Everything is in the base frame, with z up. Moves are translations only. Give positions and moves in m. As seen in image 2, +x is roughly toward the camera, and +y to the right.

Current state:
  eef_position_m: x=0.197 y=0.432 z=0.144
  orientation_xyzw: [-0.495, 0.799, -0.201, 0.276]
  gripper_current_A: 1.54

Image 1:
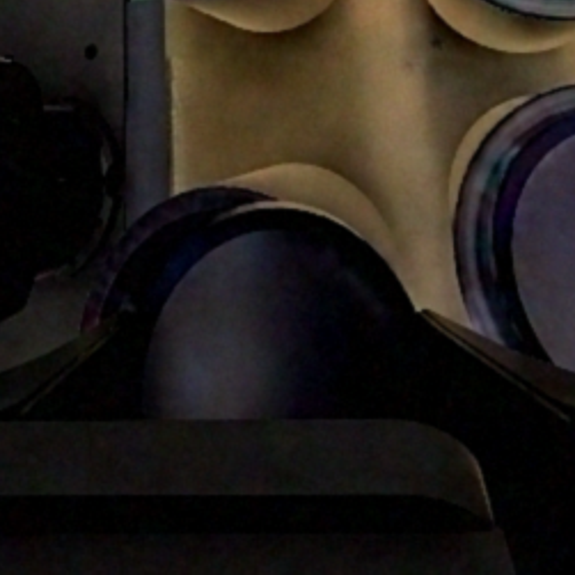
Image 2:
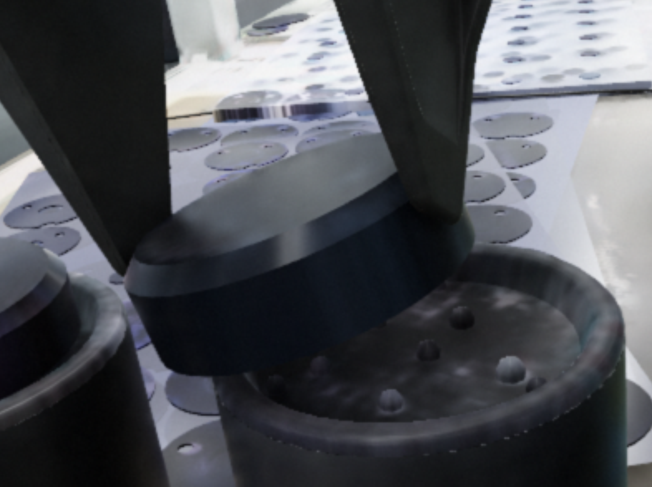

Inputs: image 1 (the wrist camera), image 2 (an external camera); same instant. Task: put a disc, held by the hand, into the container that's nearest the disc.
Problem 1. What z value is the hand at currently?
0.144
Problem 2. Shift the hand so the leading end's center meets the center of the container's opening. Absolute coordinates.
x=0.198 y=0.448 z=0.135
